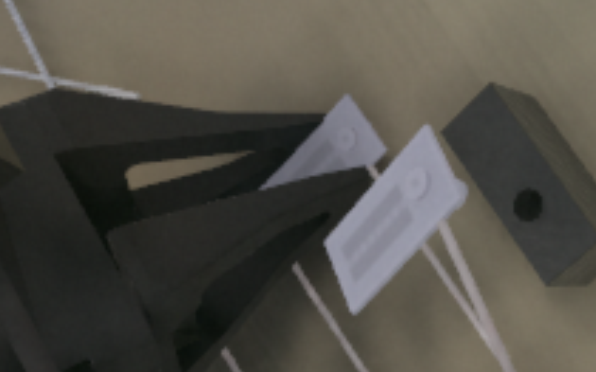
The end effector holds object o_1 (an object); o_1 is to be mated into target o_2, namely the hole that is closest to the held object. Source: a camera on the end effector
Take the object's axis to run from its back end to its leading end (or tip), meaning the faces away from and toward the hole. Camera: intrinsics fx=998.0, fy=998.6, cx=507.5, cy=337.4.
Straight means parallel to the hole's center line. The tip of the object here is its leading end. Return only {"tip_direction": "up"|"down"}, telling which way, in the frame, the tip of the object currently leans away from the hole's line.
{"tip_direction": "down"}
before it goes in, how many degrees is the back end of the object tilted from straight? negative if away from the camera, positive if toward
-16°
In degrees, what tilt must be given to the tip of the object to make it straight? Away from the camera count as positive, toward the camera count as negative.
+16°
